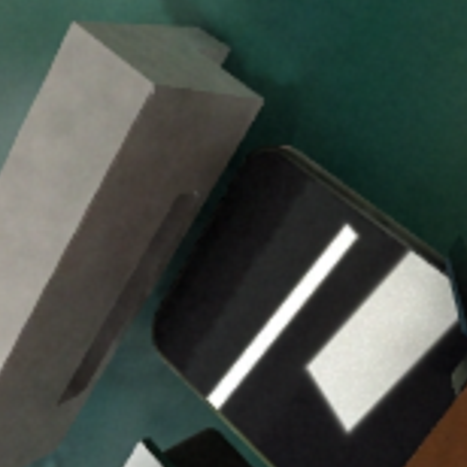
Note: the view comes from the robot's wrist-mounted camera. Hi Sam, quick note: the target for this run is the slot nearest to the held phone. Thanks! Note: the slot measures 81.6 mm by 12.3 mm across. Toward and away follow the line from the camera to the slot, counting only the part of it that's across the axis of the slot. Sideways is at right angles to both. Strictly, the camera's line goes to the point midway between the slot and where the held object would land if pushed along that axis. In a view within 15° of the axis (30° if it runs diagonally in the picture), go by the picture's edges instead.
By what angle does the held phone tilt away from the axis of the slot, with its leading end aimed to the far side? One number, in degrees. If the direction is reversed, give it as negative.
3
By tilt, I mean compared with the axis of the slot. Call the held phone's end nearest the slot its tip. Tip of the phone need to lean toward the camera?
Yes
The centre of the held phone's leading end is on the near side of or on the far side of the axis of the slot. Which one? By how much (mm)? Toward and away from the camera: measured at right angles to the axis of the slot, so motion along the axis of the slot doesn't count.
Can't tell exactly from this view: probably between 3 mm to the near side and 7 mm to the far side. I'd look again from closer, or from another side.
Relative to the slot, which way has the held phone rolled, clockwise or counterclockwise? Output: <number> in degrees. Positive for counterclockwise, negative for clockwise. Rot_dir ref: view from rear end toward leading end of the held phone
-1
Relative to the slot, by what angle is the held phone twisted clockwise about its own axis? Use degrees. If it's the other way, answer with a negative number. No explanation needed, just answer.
1
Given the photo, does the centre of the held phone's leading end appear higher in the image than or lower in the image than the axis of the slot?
higher
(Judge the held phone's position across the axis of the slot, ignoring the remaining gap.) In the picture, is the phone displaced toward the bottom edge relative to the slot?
No
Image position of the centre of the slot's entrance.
(126, 302)
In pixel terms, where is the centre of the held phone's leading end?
(205, 238)
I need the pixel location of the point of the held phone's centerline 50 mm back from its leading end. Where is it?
(326, 342)
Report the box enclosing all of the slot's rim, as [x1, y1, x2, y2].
[54, 191, 202, 407]
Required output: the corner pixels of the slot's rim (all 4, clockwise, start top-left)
(178, 194), (202, 191), (82, 393), (54, 407)
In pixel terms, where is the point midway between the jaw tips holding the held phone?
(397, 398)
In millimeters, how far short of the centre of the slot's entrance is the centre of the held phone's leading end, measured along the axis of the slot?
3 mm
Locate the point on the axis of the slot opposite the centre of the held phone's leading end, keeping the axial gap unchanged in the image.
(132, 308)
